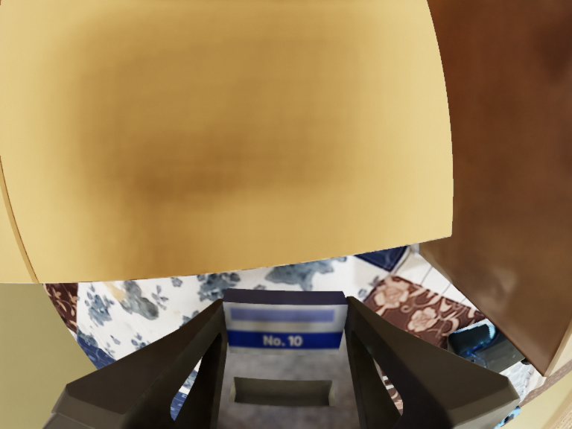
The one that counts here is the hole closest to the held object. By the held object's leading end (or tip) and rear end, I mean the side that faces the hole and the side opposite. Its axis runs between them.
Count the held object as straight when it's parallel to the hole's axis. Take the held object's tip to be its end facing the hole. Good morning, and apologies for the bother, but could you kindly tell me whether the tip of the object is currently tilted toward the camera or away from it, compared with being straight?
Toward
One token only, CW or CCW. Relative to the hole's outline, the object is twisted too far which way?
CCW
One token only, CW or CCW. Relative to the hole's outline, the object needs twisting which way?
CW
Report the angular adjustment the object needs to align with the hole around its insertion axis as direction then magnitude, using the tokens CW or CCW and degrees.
CW 2
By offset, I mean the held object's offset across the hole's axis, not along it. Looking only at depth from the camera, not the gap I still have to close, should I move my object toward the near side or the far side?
Toward the near side.
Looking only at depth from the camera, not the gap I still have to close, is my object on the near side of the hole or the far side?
It's on the far side.
